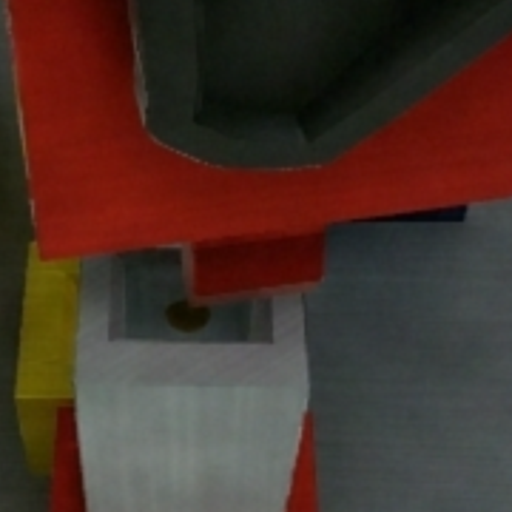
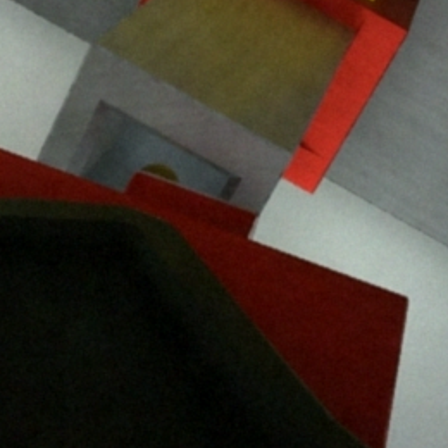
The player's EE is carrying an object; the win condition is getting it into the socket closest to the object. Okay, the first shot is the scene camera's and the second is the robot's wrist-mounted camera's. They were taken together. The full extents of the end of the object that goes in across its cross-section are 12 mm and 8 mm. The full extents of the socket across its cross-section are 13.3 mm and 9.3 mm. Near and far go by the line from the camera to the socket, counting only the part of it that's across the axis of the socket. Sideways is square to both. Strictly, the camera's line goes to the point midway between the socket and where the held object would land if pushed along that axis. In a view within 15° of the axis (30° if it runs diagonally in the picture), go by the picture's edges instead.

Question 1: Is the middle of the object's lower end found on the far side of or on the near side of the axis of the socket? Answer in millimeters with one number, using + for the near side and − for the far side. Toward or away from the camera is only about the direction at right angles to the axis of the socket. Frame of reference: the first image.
-1.2

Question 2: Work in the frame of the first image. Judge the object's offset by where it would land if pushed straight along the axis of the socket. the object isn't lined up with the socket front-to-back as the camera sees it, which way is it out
back, away from the camera

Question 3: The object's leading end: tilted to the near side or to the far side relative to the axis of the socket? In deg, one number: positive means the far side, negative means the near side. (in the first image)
-1

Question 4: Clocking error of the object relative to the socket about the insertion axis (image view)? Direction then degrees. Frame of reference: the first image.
CCW 11 deg

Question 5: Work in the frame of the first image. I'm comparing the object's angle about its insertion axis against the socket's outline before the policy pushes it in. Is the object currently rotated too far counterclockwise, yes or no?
Yes.
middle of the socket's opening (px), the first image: [189, 294]
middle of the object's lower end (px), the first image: [247, 284]
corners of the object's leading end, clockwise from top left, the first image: [180, 271], [302, 254], [315, 297], [190, 314]
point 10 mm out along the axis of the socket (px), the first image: [192, 228]
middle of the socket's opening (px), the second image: [146, 185]
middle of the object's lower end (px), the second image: [197, 209]
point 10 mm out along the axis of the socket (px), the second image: [110, 231]
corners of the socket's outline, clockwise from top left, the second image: [103, 106], [234, 180], [188, 262], [62, 190]
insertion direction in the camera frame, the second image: [0.18, -0.30, 0.94]
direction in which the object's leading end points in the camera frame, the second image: [0.17, -0.30, 0.94]
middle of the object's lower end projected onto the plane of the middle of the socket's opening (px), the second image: [199, 206]
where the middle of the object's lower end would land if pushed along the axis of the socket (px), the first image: [246, 287]
